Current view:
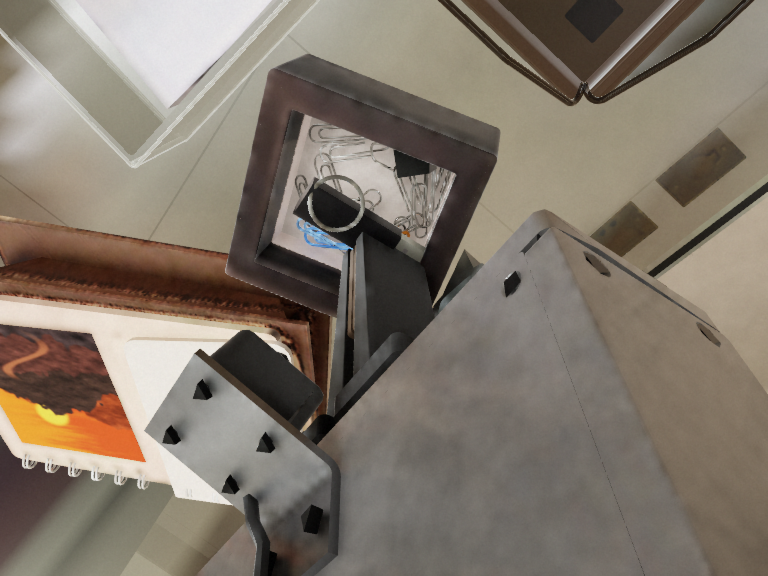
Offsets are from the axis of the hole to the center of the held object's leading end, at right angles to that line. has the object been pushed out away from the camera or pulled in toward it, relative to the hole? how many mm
pushed out away from the camera, 4.4 mm

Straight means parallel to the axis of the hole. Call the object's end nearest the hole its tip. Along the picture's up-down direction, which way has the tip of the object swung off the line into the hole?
Upward

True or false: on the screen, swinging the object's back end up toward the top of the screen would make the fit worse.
False

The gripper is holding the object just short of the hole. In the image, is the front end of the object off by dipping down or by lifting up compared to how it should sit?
up

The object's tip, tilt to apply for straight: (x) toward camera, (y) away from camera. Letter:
x

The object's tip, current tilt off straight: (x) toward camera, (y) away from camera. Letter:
y
